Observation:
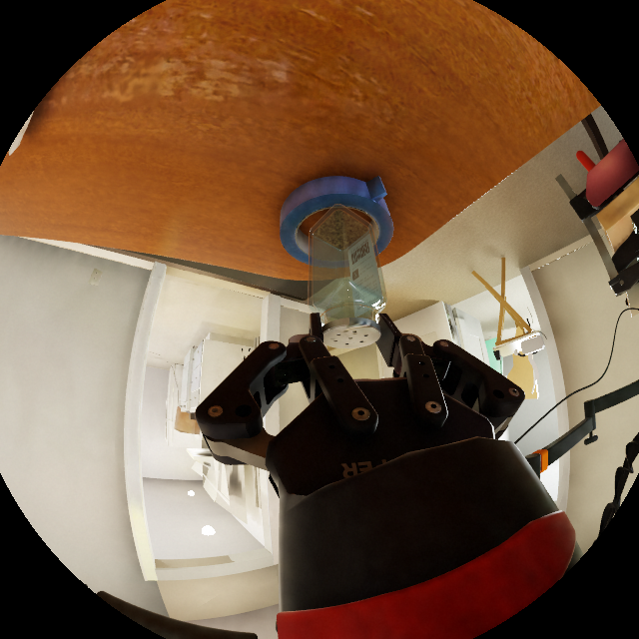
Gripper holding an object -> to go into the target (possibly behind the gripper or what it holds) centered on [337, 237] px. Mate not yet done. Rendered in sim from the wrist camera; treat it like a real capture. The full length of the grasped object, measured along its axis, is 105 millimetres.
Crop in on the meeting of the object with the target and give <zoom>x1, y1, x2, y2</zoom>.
<zoom>160, 110, 460, 410</zoom>
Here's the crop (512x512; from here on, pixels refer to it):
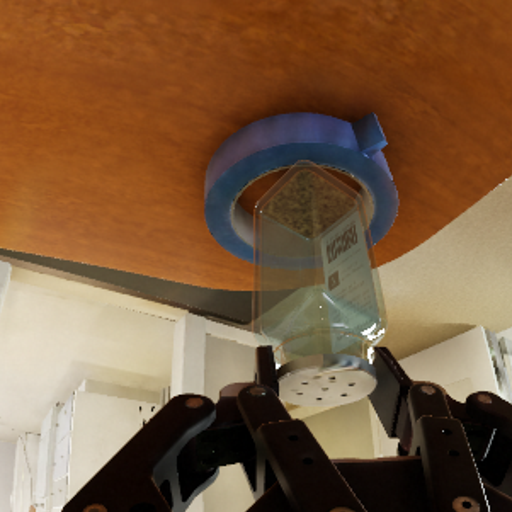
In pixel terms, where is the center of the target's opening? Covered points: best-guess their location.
[302, 216]
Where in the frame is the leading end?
[307, 199]
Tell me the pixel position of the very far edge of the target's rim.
[307, 257]
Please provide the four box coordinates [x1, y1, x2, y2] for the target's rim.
[233, 166, 371, 256]
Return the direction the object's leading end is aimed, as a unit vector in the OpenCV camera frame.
[-0.01, -0.89, 0.46]
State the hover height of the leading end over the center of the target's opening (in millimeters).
3.5 mm
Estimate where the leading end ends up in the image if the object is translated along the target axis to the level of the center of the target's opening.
[307, 194]
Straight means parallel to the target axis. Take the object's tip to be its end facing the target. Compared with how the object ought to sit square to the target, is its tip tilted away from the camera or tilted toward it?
Away from the camera
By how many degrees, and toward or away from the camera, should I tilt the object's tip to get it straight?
5 degrees, toward the camera.
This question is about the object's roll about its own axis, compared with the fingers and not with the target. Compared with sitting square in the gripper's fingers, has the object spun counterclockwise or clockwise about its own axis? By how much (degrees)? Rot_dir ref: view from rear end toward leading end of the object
clockwise, 33°
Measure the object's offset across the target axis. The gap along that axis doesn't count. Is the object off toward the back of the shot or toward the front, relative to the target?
Toward the front
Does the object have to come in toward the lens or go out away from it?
out
